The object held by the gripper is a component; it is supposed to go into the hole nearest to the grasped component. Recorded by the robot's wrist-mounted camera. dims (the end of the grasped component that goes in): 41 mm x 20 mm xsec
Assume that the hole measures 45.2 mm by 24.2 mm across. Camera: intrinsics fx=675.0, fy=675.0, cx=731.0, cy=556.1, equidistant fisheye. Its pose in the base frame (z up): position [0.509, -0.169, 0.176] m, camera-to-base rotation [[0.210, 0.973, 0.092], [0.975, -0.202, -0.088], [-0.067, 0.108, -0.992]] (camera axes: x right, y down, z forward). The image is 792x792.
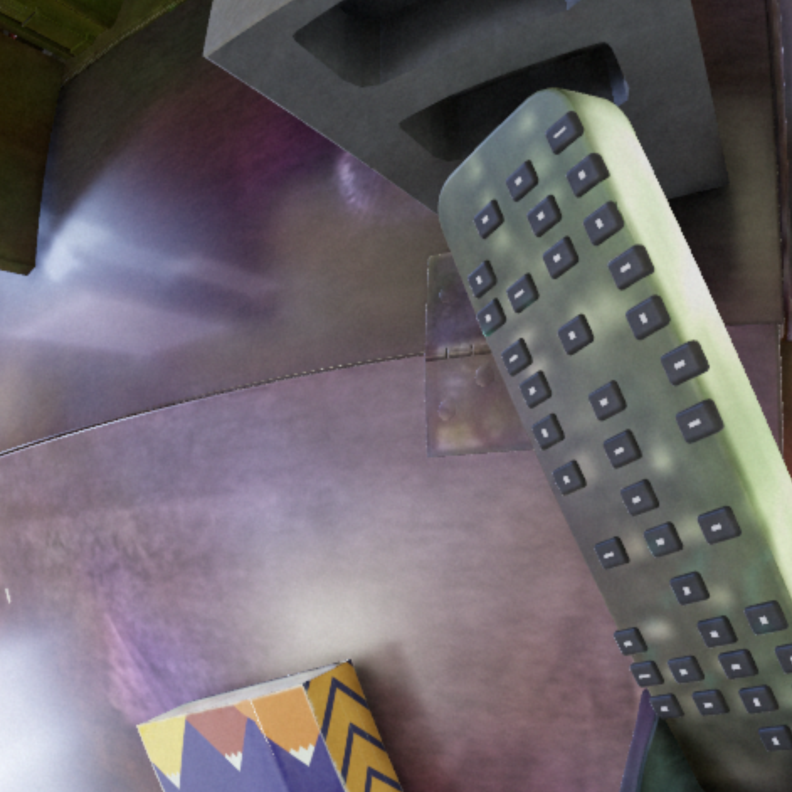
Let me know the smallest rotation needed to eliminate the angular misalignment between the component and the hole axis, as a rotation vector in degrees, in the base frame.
[0, -6, -11]
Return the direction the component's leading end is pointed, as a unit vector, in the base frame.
[-0.98, -0.19, 0.11]
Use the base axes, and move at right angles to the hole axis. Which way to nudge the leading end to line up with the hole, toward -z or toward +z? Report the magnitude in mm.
-z, 2.3 mm
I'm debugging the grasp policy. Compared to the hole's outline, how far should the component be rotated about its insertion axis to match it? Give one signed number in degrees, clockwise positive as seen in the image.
28°
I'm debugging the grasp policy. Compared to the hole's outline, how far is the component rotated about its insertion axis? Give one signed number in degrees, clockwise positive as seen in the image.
-28°
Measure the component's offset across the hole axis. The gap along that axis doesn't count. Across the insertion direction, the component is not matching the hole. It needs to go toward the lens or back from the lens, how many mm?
Back from the lens, 2.2 mm.
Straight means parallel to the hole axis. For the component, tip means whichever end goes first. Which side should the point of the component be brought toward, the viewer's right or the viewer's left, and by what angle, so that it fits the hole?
The viewer's right, 12°
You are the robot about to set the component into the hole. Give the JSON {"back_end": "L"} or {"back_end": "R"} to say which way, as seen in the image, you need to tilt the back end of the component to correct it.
{"back_end": "L"}
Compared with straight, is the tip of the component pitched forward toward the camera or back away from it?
The tip is pitched forward toward the camera.
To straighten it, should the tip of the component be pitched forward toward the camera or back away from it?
The tip should be pitched back away from the camera.
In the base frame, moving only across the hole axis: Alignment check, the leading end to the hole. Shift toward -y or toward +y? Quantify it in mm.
+y, 0.2 mm
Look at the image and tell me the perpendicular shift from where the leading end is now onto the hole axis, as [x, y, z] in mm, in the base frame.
[0.0, 0.2, -2.3]
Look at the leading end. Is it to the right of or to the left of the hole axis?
left
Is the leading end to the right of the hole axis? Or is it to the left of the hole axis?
left
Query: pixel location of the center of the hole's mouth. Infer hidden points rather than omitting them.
(516, 106)
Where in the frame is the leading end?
(517, 139)
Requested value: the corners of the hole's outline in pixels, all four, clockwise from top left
(392, 121), (608, 40), (635, 102), (445, 166)
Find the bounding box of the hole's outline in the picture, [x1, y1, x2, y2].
[392, 40, 635, 166]
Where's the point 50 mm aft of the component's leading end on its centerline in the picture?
(612, 358)
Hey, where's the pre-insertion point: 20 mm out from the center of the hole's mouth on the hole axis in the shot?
(527, 185)
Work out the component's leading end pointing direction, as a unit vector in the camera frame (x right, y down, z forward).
[-0.40, -0.90, -0.18]
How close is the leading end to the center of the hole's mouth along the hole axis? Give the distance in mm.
10.0 mm
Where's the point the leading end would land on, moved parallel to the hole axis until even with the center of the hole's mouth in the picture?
(512, 101)
